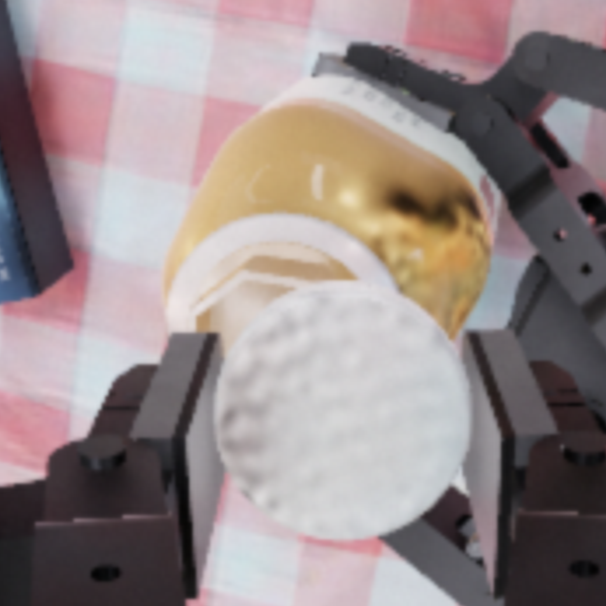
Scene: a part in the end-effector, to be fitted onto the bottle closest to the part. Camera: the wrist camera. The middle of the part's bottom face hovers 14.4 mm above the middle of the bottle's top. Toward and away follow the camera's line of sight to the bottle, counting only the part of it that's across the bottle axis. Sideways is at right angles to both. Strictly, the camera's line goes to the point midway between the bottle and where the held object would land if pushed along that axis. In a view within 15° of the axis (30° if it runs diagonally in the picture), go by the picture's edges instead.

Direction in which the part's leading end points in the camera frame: [-0.01, 0.07, 1.00]
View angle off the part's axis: 10 deg
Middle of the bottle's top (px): [270, 358]
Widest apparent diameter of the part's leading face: 244 px
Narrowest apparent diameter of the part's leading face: 236 px
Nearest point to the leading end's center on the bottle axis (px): [249, 393]
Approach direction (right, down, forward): [0.14, -0.15, 0.98]
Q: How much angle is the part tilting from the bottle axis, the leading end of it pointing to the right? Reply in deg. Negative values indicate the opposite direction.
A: -2
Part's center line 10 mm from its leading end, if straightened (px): [331, 429]
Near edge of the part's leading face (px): [395, 291]
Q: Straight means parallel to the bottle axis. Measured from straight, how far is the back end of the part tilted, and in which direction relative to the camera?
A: 16°, toward the camera
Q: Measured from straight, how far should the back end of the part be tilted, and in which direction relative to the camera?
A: 16°, away from the camera
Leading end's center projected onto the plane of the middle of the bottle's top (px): [356, 365]
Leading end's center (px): [342, 401]
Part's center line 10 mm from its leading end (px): [343, 414]
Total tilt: 16 deg
